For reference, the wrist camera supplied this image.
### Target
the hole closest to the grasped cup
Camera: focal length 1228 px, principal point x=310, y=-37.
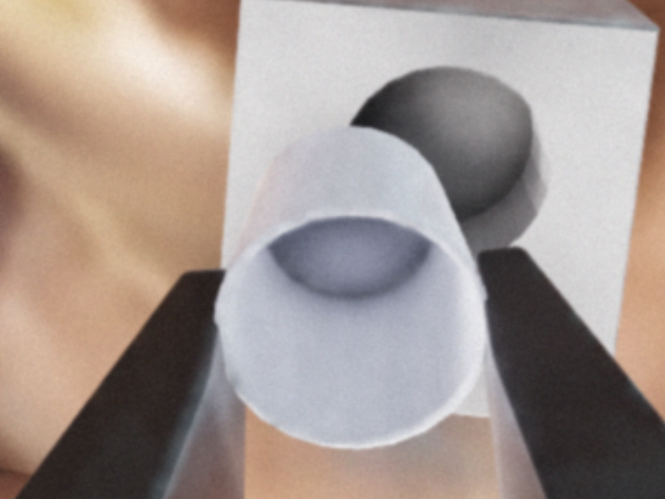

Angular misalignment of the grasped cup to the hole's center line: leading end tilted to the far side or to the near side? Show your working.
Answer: Leading end at x=349, y=212
10 mm back along its center line: x=350, y=268
If it were straight, that would be at x=350, y=256
The difference has a component of 12.6 px to the far side
At about 11.06 px/mm, that's 12.6 / 11.06 = 1.1 mm
Its tail end leans asin(1.1 / 10) = 6° that way, so its leading end points to the near side
Answer: Near side
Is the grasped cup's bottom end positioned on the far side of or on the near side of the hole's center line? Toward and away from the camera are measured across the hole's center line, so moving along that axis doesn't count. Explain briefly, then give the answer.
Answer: Leading end at x=349, y=212, hole at x=445, y=168
Gap along the axis ≈ 13.3 mm
Pushed straight in, it lands at x=347, y=165
Its miss has a component of 16.1 px to the near side
Scale that way ≈ 9.2 px/mm
Offset = 16.1 / 9.2 = 1.8 mm
Answer: Near side
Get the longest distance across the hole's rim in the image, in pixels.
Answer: 212 px
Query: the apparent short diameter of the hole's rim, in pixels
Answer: 201 px
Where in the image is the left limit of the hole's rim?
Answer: x=340, y=182
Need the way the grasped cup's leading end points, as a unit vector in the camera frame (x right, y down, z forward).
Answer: [0.02, -0.28, 0.96]
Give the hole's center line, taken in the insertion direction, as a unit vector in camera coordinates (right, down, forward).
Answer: [0.02, -0.17, 0.98]
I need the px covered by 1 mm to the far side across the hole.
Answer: 9.2
